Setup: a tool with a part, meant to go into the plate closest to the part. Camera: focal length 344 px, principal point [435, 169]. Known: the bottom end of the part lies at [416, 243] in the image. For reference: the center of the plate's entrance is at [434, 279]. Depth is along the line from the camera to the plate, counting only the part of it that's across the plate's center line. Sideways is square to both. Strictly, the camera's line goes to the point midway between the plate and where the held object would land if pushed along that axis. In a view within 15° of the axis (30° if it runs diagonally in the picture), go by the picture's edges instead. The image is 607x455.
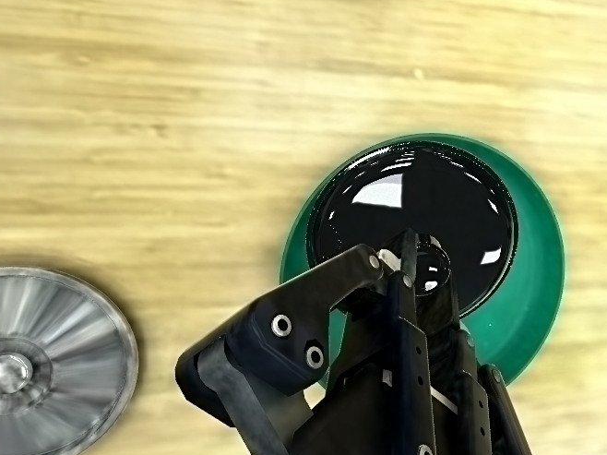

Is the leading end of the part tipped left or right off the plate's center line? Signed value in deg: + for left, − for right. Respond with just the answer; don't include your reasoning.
-9

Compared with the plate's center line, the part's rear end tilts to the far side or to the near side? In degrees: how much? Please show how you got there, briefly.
Leading end at [416, 243]
20 mm back along its center line: [420, 263]
If it were straight, that would be at [422, 253]
The difference has a component of 7.3 px to the far side
At about 1.86 px/mm, that's 7.3 / 1.86 = 3.9 mm
Its rear end leans asin(3.9 / 20) = 11° that way, so its leading end points to the near side
Answer: 11 degrees to the far side

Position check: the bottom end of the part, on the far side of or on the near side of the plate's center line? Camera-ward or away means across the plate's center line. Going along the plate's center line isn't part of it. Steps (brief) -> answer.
Leading end at [416, 243], plate at [434, 279]
Gap along the axis ≈ 17.4 mm
Pushed straight in, it lands at [412, 236]
Its miss has a component of 47.5 px to the near side
Scale that way ≈ 1.53 px/mm
Offset = 47.5 / 1.53 = 31.0 mm
Answer: Near side
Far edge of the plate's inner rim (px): [495, 392]
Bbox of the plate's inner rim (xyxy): [283, 137, 562, 417]
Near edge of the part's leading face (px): [363, 153]
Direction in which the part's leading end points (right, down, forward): [-0.14, -0.29, 0.95]
